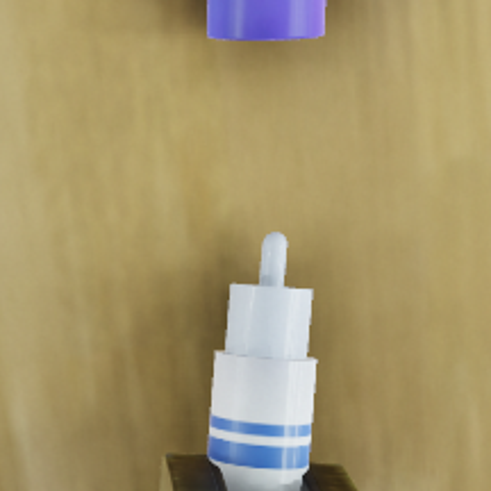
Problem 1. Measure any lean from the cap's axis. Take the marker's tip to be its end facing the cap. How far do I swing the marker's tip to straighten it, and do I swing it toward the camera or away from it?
15°, toward the camera

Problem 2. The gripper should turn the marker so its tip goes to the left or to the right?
So the tip goes to the left.

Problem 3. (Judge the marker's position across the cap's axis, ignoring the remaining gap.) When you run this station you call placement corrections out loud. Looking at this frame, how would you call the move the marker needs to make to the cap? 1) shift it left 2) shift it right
1

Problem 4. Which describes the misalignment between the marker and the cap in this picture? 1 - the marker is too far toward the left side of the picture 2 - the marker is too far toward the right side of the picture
2
